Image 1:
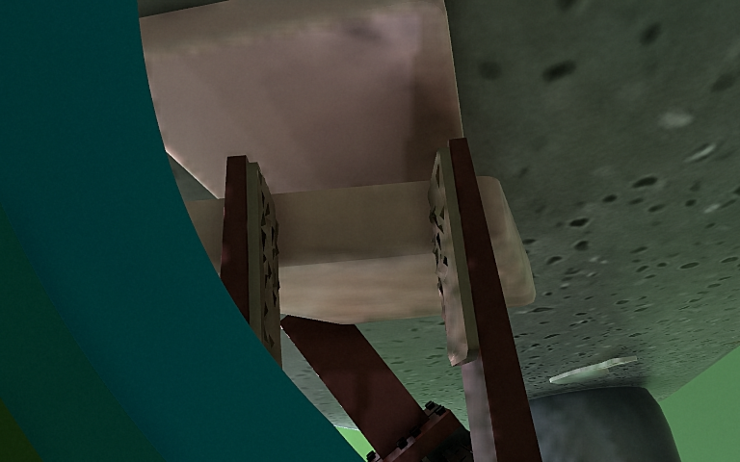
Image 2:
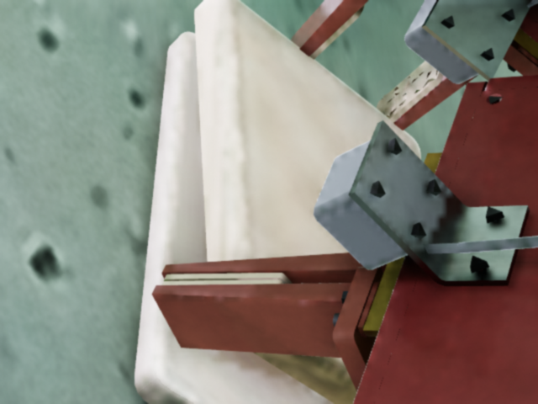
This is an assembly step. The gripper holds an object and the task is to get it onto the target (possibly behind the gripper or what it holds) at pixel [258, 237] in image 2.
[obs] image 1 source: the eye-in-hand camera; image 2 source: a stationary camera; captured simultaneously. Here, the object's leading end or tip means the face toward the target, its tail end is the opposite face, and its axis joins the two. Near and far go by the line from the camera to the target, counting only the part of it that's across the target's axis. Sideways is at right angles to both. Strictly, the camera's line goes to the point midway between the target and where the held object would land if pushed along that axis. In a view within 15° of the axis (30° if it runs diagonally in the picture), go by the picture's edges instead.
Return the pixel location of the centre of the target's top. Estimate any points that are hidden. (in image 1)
(352, 204)
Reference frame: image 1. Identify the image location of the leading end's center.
(371, 247)
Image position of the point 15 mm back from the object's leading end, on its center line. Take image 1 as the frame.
(376, 295)
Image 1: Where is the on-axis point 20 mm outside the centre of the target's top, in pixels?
(359, 261)
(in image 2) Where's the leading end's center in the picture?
(298, 218)
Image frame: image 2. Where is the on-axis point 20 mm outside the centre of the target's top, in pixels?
(296, 205)
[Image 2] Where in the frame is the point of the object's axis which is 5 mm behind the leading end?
(307, 211)
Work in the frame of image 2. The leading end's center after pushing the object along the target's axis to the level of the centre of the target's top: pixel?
(268, 244)
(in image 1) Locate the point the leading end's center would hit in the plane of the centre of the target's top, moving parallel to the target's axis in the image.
(365, 202)
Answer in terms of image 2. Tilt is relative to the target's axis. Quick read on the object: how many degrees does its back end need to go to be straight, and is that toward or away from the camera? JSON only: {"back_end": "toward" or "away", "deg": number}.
{"back_end": "away", "deg": 8}
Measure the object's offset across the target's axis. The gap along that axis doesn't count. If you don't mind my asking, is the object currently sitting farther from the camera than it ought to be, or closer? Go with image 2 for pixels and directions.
farther
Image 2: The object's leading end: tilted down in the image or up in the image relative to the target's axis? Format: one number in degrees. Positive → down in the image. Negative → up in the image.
-1
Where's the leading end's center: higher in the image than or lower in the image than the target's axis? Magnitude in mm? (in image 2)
Lower, 3.8 mm
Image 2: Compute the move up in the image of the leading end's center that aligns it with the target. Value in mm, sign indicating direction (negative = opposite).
3.8
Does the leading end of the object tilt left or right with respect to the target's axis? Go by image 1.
Right
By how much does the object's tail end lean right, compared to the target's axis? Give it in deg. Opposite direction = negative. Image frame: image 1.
-2
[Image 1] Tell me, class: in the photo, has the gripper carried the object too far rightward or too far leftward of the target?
It has carried it too far rightward.
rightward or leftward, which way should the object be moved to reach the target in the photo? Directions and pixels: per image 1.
leftward
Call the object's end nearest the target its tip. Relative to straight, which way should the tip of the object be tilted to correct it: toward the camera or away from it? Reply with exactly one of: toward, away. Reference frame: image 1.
away
